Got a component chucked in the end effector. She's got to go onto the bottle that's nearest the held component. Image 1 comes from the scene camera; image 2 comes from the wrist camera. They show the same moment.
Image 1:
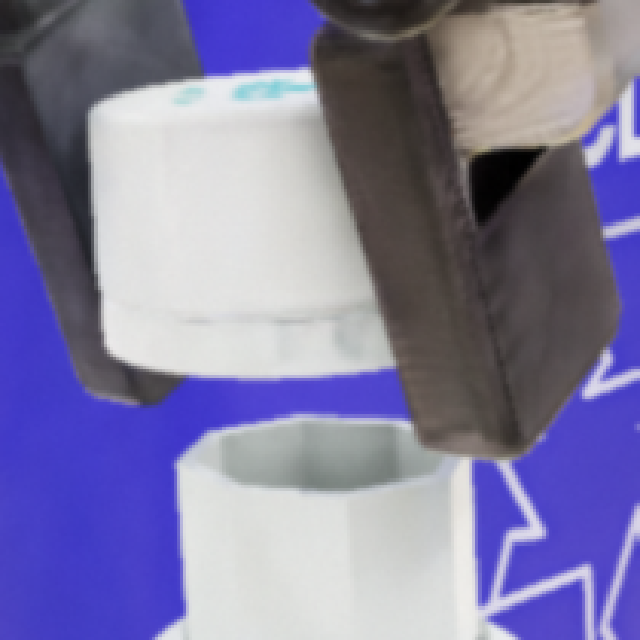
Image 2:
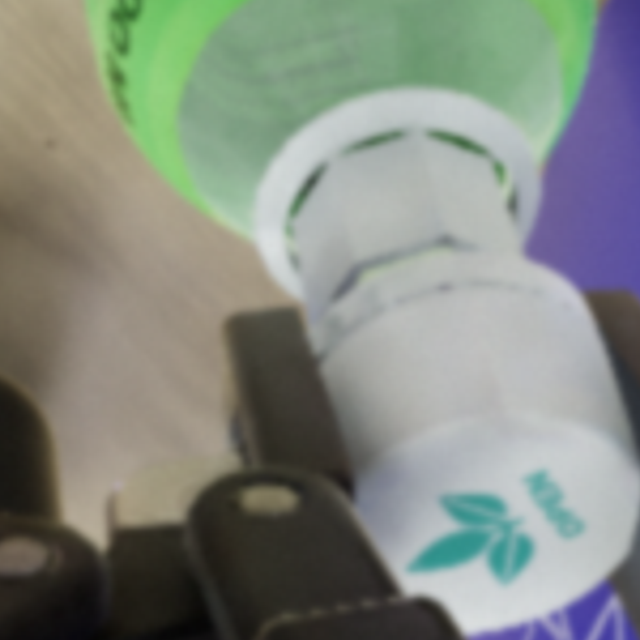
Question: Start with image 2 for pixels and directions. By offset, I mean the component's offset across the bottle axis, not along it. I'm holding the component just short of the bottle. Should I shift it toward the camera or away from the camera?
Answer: I should shift it away from the camera.
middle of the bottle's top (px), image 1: (321,453)
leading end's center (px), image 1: (285,335)
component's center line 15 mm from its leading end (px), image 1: (274,158)
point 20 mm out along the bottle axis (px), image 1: (309,228)
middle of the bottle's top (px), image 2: (428,328)
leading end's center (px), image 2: (443,369)
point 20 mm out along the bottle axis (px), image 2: (464,473)
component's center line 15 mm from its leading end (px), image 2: (473,487)
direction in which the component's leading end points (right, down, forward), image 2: [-0.03, -0.60, 0.80]
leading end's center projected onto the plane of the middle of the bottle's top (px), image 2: (422,284)
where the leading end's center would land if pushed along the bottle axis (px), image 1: (294,473)
